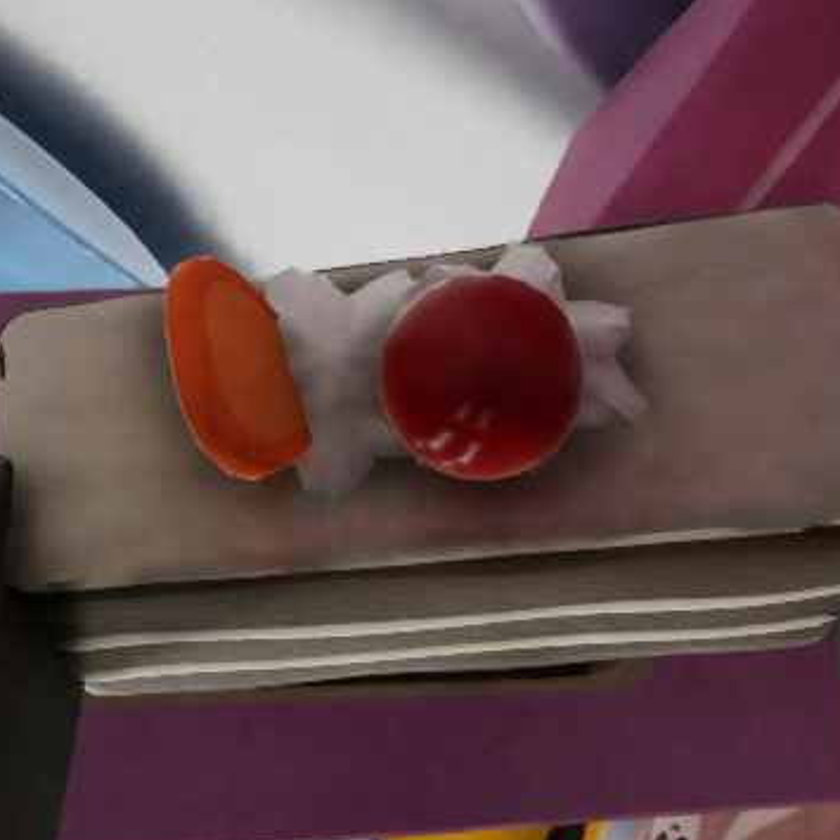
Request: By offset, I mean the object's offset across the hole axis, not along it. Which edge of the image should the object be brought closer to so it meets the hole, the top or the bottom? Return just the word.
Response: top

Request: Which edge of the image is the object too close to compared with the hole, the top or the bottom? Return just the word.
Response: bottom

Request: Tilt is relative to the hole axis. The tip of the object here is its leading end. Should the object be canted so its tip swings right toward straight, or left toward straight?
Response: Left

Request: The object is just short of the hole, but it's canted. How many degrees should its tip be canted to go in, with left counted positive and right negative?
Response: +7°

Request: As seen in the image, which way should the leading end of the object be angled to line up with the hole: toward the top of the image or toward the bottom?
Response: top

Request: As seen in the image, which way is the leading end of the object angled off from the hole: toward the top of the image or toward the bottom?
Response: bottom

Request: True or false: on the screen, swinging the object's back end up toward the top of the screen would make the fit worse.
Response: True

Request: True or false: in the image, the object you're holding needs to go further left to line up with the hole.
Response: True
